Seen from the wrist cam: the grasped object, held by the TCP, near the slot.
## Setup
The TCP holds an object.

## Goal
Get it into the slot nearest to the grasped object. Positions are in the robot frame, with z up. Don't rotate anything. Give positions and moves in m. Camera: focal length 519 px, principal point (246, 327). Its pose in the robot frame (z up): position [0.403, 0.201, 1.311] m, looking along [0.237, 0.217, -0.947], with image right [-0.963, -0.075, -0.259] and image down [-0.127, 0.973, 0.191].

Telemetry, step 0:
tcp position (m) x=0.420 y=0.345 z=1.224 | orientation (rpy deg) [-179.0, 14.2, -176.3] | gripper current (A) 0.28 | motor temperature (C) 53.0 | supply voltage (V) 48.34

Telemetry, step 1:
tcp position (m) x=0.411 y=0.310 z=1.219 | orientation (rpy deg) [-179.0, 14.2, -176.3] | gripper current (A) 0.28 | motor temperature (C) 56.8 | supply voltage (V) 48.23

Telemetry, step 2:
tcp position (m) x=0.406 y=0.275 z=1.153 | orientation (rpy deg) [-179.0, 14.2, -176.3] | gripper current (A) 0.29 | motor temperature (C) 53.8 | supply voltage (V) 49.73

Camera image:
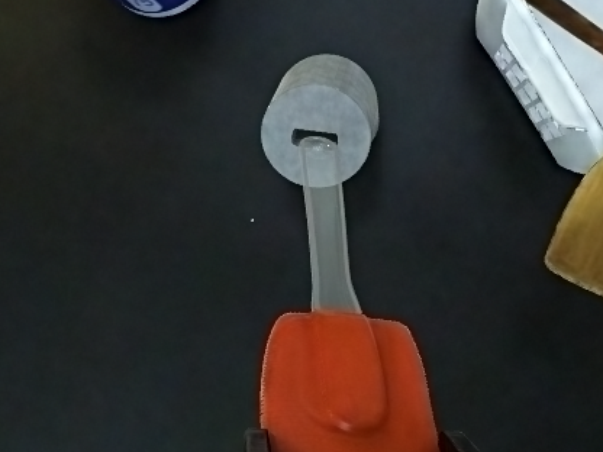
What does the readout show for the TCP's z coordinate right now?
1.153 m
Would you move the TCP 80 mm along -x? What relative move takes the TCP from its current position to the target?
x=-0.080 y=0.000 z=0.000
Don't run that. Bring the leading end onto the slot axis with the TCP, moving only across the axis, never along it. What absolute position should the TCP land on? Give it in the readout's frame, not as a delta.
x=0.408 y=0.277 z=1.152
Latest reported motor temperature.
53.8 C
